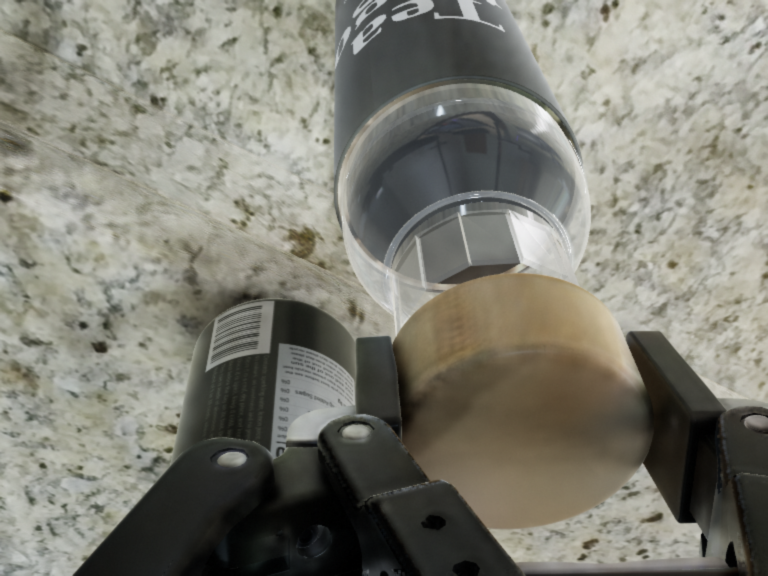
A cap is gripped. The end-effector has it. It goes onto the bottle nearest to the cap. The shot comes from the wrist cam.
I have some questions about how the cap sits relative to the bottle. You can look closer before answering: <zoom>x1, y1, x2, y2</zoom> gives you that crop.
<zoom>290, 90, 680, 480</zoom>
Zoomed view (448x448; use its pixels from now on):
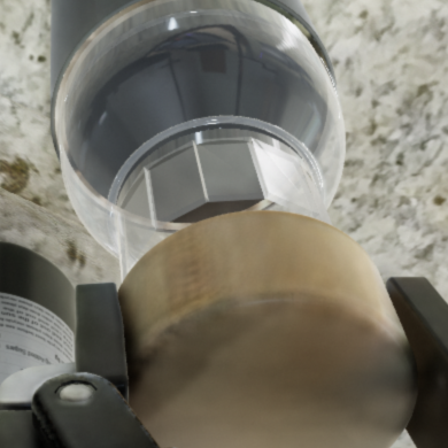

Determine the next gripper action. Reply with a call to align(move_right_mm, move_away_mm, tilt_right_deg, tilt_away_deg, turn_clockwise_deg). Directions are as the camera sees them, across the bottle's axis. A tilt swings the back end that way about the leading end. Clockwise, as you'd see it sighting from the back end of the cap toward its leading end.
align(-1.0, 2.1, 1, 1, 0)

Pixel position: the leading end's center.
[246, 319]

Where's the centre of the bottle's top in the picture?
[231, 284]

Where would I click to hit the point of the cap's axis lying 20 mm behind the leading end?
[264, 400]

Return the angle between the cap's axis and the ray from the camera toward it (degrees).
43°

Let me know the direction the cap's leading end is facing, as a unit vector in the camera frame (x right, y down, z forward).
[-0.03, -0.59, 0.81]

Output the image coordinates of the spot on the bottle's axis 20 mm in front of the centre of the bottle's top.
[249, 357]

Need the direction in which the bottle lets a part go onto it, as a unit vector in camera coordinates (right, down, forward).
[-0.05, -0.60, 0.80]

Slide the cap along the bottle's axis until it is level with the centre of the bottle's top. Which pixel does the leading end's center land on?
[235, 275]
